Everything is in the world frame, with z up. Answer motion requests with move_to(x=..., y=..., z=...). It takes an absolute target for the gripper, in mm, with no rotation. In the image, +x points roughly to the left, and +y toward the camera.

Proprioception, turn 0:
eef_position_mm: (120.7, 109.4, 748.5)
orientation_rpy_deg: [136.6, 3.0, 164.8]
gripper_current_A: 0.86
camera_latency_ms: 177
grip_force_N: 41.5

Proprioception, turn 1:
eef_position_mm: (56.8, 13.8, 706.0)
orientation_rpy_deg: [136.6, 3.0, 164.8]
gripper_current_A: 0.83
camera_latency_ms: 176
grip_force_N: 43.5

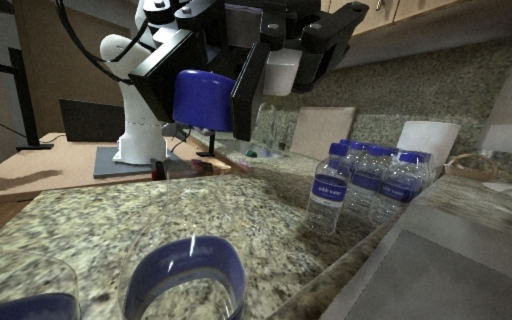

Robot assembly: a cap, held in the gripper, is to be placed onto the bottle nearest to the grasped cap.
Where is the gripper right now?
(56.8, 13.8, 706.0)
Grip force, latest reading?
43.5 N
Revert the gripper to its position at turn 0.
move_to(x=120.7, y=109.4, z=748.5)
